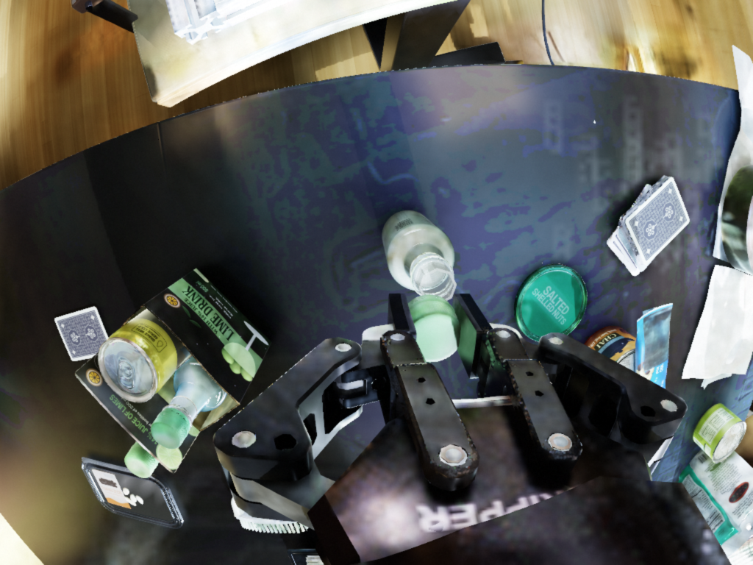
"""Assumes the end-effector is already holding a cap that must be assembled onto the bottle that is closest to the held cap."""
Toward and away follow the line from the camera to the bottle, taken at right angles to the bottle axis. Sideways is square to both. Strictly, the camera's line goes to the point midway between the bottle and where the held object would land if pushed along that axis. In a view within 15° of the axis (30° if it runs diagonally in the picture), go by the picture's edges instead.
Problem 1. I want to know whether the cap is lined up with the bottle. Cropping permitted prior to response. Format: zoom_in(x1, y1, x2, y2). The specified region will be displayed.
zoom_in(370, 260, 490, 380)
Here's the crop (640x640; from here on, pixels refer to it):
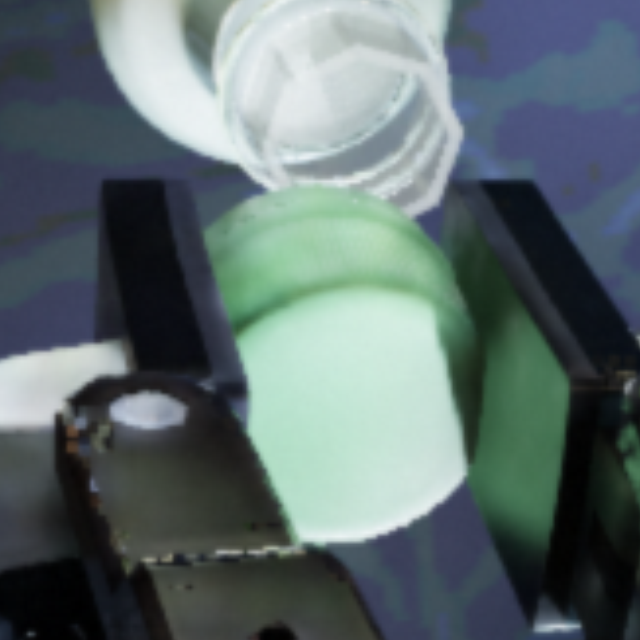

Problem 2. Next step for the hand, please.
Tilt the cap's tail end 4.4° nearer to the camera, pivoting on its leading end. Move the cap 12 mm to the right. Then slide it straight on.
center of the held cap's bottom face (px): [307, 313]
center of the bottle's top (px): [363, 143]
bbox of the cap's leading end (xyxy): [165, 183, 447, 436]
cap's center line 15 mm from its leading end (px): [336, 396]
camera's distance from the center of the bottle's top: 20.7 cm
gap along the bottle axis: 30 mm
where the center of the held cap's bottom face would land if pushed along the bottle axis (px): [263, 201]
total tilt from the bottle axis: 4.6°
